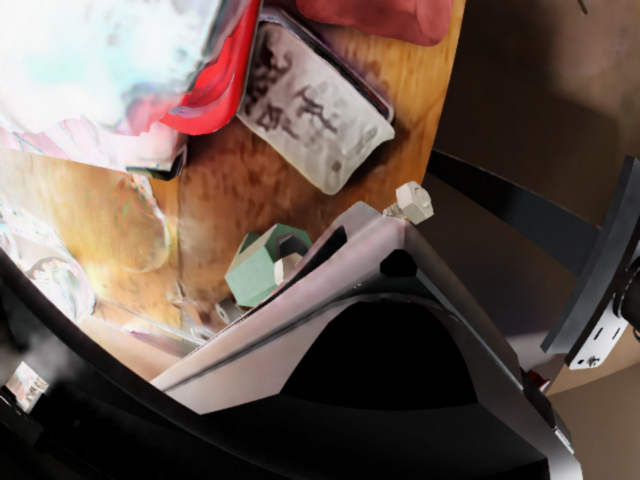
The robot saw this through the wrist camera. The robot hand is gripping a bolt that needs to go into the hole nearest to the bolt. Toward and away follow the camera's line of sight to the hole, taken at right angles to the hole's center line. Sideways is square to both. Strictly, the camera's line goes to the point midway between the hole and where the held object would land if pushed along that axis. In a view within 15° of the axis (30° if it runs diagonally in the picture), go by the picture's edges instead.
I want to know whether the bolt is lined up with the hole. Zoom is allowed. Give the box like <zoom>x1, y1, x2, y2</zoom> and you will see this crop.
<zoom>190, 220, 350, 380</zoom>
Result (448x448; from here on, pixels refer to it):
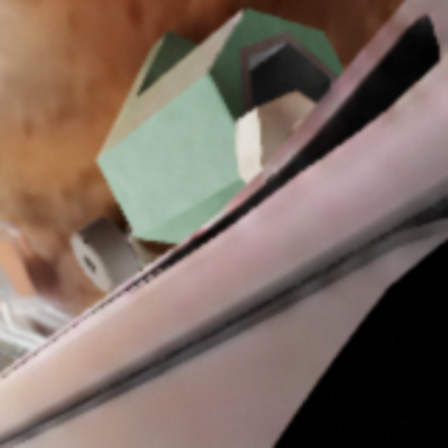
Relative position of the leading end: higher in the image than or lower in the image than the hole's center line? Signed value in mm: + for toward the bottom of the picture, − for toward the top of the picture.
7.1
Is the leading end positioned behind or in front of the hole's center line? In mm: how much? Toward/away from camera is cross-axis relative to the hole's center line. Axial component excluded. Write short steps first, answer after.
Leading end at (278, 158), hole at (293, 94)
Gap along the axis ≈ 2.0 mm
Pushed straight in, it lands at (270, 163)
Its miss has a component of 55.9 px toward the viewer
Scale that way ≈ 4.81 px/mm
Offset = 55.9 / 4.81 = 11.6 mm
Answer: in front, 11.6 mm
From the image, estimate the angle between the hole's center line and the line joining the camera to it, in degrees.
45°
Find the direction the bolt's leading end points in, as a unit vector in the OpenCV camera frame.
[-0.64, 0.42, 0.64]
